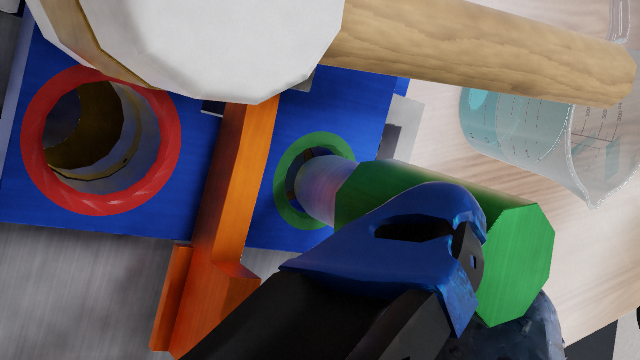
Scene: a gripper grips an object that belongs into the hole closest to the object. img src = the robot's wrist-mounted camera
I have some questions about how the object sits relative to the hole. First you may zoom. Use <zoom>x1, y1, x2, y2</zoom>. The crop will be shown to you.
<zoom>250, 90, 410, 250</zoom>
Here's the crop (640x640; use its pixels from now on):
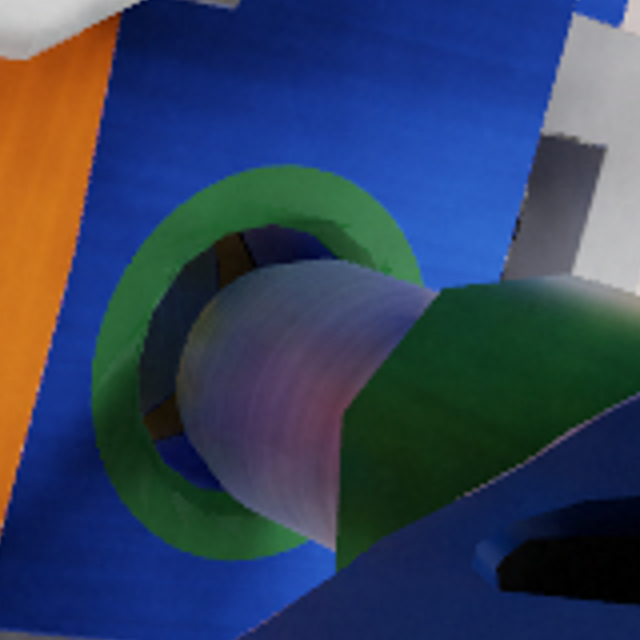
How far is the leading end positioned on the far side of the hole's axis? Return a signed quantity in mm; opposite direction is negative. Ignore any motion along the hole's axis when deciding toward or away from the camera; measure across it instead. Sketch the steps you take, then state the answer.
Leading end at (269, 372), hole at (267, 366)
Gap along the axis ≈ 2.5 mm
Pushed straight in, it lands at (247, 363)
Its miss has a component of 19.3 px toward the camera
Scale that way ≈ 12.1 px/mm
Offset = 19.3 / 12.1 = 1.6 mm
Answer: -1.6
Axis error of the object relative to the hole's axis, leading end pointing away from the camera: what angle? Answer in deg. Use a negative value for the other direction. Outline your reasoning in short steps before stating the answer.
Leading end at (269, 372)
20 mm back along its center line: (455, 450)
If it were straight, that would be at (458, 449)
The difference has a component of 2.5 px toward the camera
At about 12.77 px/mm, that's 2.5 / 12.77 = 0.2 mm
Its back end leans asin(0.2 / 20) = 1° that way, so its leading end points away from the camera
Answer: +1
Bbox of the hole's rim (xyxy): [141, 221, 386, 508]
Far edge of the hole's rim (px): (374, 410)
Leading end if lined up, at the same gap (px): (288, 375)
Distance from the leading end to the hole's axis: 1.6 mm
